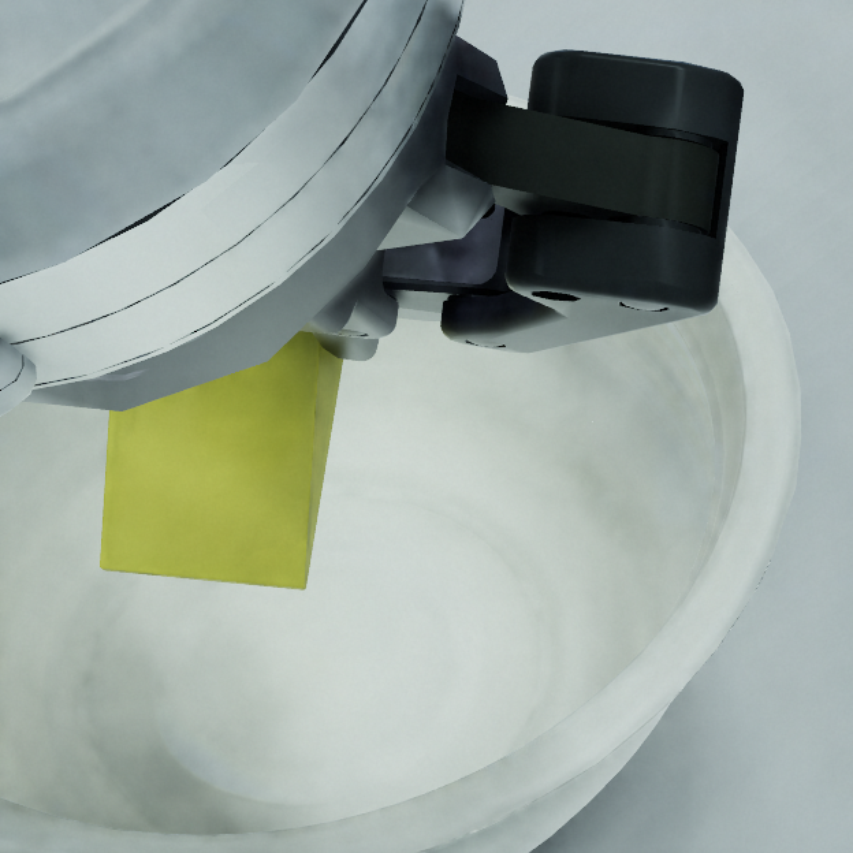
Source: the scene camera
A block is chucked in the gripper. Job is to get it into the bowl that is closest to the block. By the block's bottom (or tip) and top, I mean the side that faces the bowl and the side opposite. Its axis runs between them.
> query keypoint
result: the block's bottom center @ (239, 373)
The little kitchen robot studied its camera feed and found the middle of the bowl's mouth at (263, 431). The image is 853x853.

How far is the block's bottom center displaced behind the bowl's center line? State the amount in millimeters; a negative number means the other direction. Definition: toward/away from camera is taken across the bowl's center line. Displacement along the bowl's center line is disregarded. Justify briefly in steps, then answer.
Bottom at (239, 373), bowl at (263, 431)
Gap along the axis ≈ 12.9 mm
Pushed straight in, it lands at (253, 435)
Its miss has a component of 1.8 px toward the viewer
Scale that way ≈ 5.09 px/mm
Offset = 1.8 / 5.09 = 0.4 mm
Answer: -0.4

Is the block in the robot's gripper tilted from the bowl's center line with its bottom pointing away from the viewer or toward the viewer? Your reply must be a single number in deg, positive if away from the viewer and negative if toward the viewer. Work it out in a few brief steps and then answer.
Bottom at (239, 373)
10 mm back along its center line: (221, 351)
If it were straight, that would be at (228, 324)
The difference has a component of 19.9 px toward the viewer
At about 5.13 px/mm, that's 19.9 / 5.13 = 3.9 mm
Its top leans asin(3.9 / 10) = 23° that way, so its bottom points away from the viewer
Answer: 23

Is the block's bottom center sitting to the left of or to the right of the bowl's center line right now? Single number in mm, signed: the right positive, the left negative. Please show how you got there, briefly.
Bottom at (239, 373), bowl at (263, 431)
Gap along the axis ≈ 12.9 mm
Pushed straight in, it lands at (253, 435)
Its miss has a component of 10.3 px to the left
Scale that way ≈ 7.0 px/mm
Offset = 10.3 / 7.0 = 1.5 mm
Answer: -1.5
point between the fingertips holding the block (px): (241, 267)
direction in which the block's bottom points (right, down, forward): [0.17, 0.32, 0.93]
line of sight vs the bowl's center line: 43°
